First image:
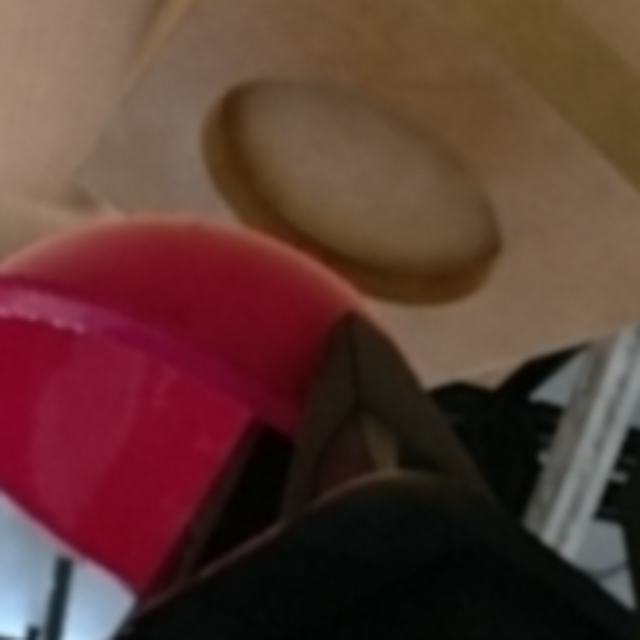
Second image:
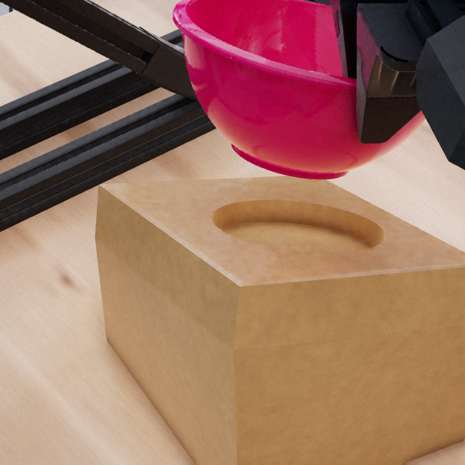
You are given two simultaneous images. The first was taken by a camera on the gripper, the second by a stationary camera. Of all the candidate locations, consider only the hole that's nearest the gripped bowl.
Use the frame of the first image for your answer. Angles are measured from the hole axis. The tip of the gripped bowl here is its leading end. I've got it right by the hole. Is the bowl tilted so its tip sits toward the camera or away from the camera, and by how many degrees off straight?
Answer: Tip away from the camera, 9°
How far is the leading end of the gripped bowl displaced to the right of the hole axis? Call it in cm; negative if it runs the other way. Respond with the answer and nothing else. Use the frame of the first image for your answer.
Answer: -0.1
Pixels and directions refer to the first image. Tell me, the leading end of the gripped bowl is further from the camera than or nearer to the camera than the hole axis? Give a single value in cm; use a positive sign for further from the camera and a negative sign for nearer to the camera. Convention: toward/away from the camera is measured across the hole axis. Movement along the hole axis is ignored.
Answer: +1.0
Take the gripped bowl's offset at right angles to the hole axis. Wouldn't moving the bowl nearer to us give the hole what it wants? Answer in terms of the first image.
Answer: Yes
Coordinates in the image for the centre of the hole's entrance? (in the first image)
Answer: (344, 202)
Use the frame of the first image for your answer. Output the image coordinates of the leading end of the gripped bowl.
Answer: (272, 314)
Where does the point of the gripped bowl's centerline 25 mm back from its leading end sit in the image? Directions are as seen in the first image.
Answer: (220, 404)
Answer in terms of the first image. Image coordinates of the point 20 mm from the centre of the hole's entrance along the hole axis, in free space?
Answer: (304, 272)
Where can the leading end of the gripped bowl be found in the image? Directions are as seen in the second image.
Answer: (290, 155)
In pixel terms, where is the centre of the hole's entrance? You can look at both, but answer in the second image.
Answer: (298, 225)
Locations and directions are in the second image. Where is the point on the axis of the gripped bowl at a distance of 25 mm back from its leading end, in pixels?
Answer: (303, 98)
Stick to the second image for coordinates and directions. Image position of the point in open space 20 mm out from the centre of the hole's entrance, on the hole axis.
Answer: (303, 178)
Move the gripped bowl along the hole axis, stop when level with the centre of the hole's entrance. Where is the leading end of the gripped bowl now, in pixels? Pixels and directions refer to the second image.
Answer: (283, 218)
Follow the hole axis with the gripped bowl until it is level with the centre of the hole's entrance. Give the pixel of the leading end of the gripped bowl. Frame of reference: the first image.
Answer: (327, 220)
